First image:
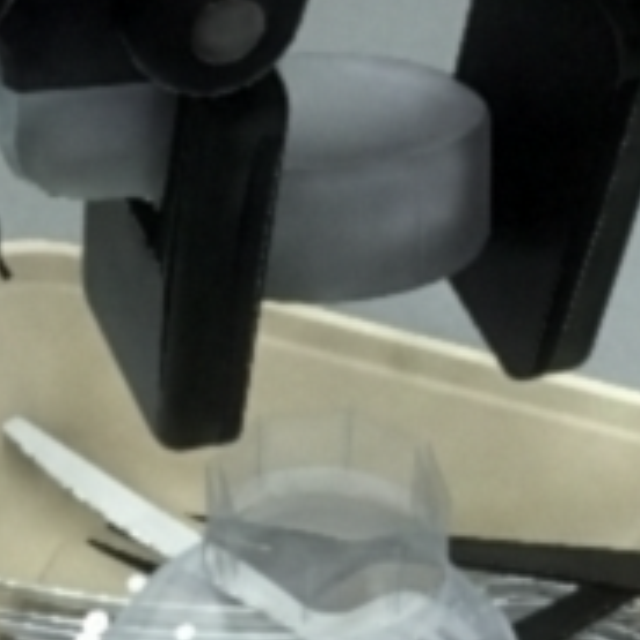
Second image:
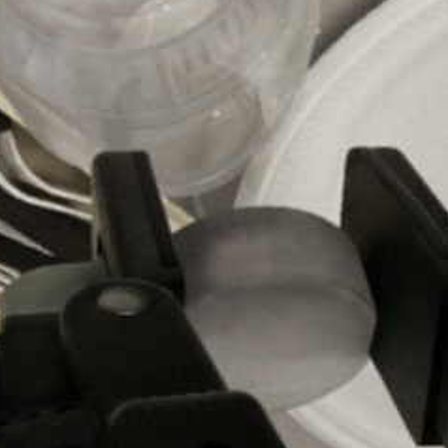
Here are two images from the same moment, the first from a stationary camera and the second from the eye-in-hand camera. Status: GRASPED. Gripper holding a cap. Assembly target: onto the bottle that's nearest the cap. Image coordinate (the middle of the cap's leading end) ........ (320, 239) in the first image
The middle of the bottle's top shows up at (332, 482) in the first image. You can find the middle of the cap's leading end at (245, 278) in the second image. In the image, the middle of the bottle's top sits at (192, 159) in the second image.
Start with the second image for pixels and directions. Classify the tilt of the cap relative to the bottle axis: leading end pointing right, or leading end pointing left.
right
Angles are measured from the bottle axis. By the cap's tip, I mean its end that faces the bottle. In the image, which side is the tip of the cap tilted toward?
Right
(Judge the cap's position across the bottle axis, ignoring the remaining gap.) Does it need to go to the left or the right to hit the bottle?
left
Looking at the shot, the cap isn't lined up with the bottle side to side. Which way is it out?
Right
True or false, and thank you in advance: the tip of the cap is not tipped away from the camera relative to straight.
True
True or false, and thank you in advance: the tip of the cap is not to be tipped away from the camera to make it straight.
False
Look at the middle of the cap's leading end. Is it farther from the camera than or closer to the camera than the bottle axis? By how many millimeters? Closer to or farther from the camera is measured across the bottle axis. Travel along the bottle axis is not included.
farther, 2 mm
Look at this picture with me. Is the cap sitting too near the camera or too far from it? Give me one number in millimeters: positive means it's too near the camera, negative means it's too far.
-2 mm
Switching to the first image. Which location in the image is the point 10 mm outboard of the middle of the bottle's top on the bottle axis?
(337, 401)
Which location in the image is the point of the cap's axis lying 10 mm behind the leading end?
(314, 126)
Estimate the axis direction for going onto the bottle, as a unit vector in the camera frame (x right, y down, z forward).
[-0.11, 0.65, 0.76]
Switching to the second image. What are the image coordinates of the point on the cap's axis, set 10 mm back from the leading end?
(259, 340)
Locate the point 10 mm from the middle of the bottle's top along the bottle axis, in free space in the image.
(203, 196)
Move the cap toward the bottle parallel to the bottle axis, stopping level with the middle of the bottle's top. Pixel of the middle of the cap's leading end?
(207, 164)
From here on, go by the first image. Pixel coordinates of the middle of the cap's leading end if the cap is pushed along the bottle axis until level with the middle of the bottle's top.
(305, 482)
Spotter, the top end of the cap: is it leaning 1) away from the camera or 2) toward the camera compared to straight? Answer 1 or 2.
1
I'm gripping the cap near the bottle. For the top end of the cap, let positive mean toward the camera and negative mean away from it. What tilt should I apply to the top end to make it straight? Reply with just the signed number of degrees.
12
